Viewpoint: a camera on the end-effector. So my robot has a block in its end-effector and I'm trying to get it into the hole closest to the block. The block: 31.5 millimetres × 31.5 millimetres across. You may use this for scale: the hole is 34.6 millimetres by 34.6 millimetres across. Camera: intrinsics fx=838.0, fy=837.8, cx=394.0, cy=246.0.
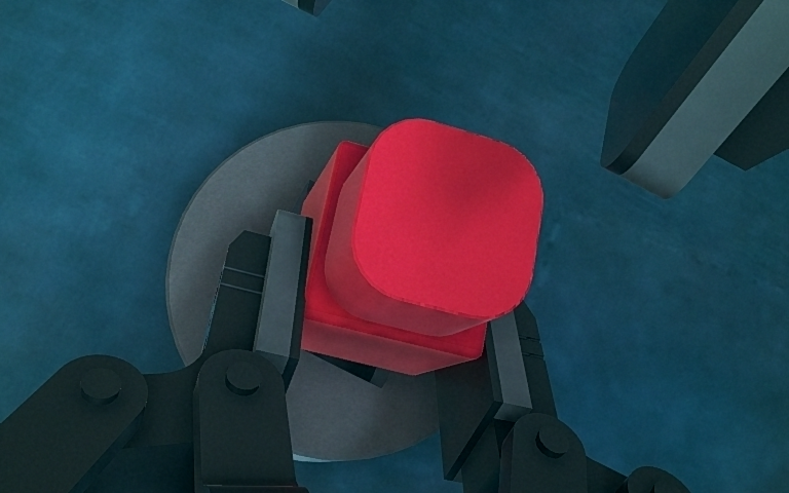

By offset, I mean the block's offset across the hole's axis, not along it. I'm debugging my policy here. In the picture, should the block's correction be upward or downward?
Upward

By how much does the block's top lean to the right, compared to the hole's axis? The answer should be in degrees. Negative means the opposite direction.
5

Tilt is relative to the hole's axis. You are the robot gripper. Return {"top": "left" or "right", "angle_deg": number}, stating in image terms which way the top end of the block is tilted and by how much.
{"top": "right", "angle_deg": 5}

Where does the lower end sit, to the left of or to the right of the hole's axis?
right

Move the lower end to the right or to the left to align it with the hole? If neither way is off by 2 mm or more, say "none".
left

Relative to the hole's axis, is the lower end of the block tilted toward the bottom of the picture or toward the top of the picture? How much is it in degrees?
up, 1°

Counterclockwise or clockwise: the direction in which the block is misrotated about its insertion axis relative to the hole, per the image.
counterclockwise

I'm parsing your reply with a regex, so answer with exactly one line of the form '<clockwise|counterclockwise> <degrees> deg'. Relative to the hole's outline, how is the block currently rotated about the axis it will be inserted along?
counterclockwise 14 deg

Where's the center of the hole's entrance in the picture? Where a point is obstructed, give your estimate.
(344, 281)

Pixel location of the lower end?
(360, 286)

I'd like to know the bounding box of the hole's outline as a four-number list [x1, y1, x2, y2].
[235, 178, 447, 389]

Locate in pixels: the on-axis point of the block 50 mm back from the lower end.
(435, 229)

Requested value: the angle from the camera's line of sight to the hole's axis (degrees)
14°

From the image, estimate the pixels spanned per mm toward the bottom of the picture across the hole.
4.5

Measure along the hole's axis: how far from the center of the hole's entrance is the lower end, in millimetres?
Can't tell exactly from nearly end-on: about 0 to 14 mm. A side view would help.

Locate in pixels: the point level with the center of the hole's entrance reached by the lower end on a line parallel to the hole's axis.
(356, 292)

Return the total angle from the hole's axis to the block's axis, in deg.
5°
